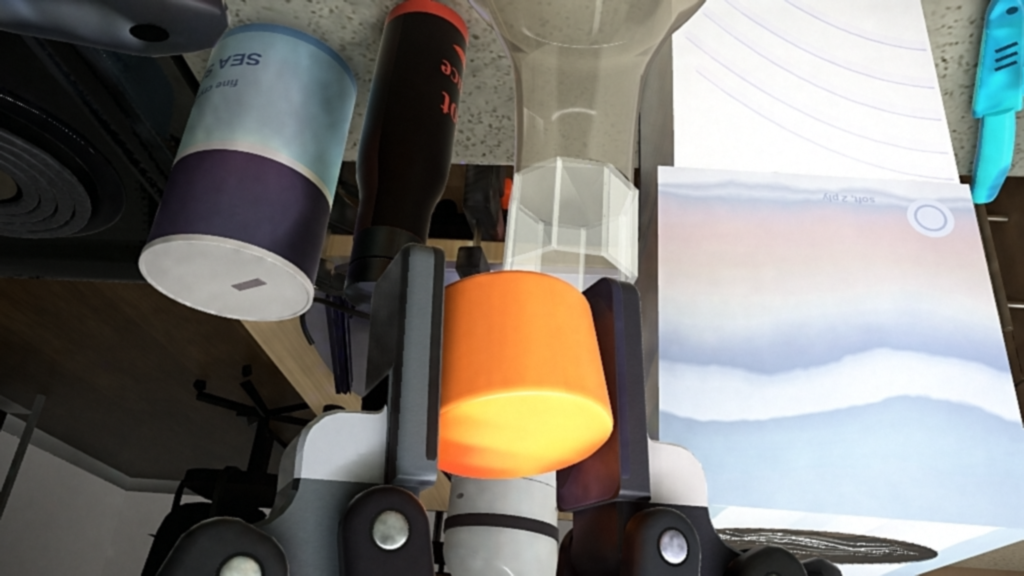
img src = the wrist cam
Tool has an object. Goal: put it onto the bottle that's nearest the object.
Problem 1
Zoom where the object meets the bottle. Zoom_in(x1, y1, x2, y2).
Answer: zoom_in(220, 116, 680, 576)
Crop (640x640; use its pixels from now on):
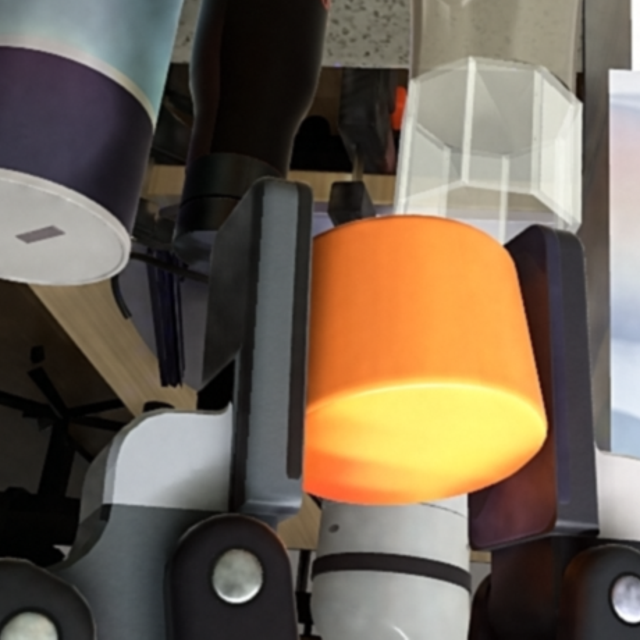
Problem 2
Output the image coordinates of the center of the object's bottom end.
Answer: (392,284)
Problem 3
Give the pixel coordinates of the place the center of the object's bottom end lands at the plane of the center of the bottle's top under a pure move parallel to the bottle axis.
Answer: (400,205)
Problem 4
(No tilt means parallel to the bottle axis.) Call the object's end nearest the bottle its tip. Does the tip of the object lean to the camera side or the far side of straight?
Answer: It leans to the far side, by 8.0°.
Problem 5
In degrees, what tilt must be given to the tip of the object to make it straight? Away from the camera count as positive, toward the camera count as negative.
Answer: -8.0°
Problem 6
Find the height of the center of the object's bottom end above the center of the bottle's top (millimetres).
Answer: 11.4 mm
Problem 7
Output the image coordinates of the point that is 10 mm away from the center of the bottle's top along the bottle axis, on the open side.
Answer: (479,297)
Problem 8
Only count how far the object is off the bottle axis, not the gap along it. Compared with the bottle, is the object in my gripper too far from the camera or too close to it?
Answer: It's too close to the camera.
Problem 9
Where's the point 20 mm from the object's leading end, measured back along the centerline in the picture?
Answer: (407,431)
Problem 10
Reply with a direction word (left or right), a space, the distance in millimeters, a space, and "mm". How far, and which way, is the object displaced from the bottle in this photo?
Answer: left 11.1 mm
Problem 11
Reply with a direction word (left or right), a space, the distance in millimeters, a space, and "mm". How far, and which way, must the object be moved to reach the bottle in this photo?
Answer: right 11.1 mm
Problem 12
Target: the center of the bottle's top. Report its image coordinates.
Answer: (483,229)
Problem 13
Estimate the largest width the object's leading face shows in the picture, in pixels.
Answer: 247 px
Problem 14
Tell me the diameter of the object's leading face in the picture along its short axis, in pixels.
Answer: 135 px
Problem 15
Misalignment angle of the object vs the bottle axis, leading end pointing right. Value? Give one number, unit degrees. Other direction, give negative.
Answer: -9.8
